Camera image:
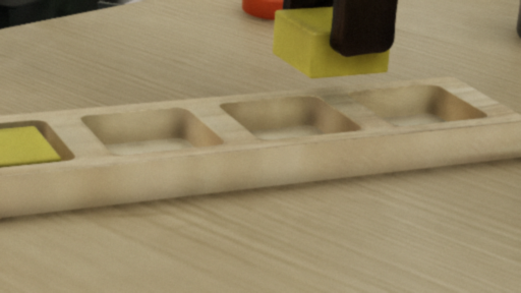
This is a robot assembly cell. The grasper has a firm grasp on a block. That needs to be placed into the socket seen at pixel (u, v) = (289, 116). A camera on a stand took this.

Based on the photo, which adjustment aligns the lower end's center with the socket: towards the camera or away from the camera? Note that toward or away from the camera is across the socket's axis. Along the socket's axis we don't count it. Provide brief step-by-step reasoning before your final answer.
Lower end at [329, 63], socket at [289, 116]
Gap along the axis ≈ 13.2 mm
Pushed straight in, it lands at [326, 98]
Its miss has a component of 20.2 px away from the camera
Scale that way ≈ 0.89 px/mm
Offset = 20.2 / 0.89 = 22.7 mm
Final answer: towards
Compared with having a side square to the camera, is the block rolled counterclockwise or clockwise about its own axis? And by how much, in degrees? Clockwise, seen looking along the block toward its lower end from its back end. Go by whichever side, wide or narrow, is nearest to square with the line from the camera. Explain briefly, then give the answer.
Across its lower end, its midline runs from [290, 66] to [367, 60]
Square to the camera, that would run from [286, 60] to [372, 66]
So it's rolled about 28° counterclockwise
Final answer: 28° counterclockwise
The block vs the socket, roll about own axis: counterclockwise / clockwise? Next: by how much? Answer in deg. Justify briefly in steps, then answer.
Across its lower end, its midline runs from [290, 66] to [367, 60]
Matched to the socket, that would run from [289, 66] to [367, 60]
So it's rolled about 1° counterclockwise
Final answer: 1° counterclockwise
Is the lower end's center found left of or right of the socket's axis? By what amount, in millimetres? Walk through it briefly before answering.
Lower end at [329, 63], socket at [289, 116]
Gap along the axis ≈ 13.2 mm
Pushed straight in, it lands at [326, 98]
Its miss has a component of 35.8 px right
Scale that way ≈ 2.83 px/mm
Offset = 35.8 / 2.83 = 12.7 mm
Final answer: 12.7 mm right
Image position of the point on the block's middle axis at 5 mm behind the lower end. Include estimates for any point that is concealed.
[330, 50]
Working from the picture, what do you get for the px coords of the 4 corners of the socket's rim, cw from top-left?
[215, 103], [315, 94], [366, 129], [260, 140]
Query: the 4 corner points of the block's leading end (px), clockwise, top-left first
[271, 54], [346, 48], [388, 73], [310, 79]
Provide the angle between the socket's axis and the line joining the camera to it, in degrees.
71
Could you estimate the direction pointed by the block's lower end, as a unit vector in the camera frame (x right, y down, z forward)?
[-0.06, 0.94, 0.34]
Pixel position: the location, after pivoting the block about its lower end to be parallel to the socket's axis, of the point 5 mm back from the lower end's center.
[330, 50]
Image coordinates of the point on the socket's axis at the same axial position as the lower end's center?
[291, 79]
